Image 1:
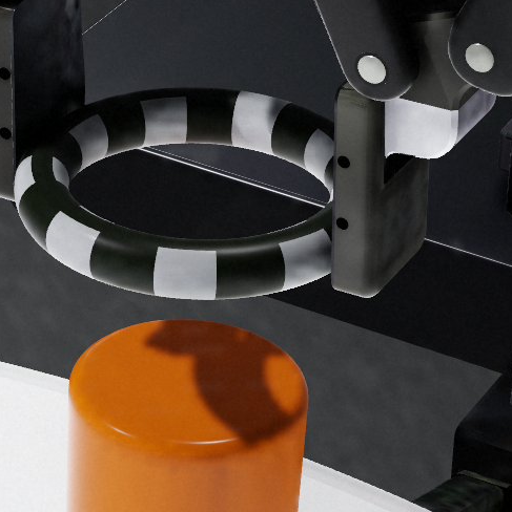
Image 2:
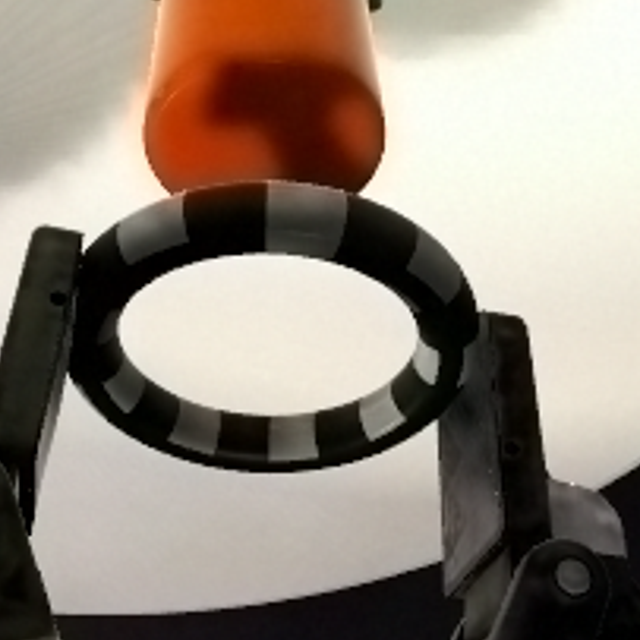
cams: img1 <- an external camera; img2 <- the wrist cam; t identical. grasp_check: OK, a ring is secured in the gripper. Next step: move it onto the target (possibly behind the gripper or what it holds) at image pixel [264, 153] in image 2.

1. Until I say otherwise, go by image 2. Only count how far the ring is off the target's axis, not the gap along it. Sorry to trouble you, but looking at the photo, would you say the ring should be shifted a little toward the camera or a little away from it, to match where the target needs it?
toward

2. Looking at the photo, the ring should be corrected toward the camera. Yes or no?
Yes

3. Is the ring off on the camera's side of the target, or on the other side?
the other side
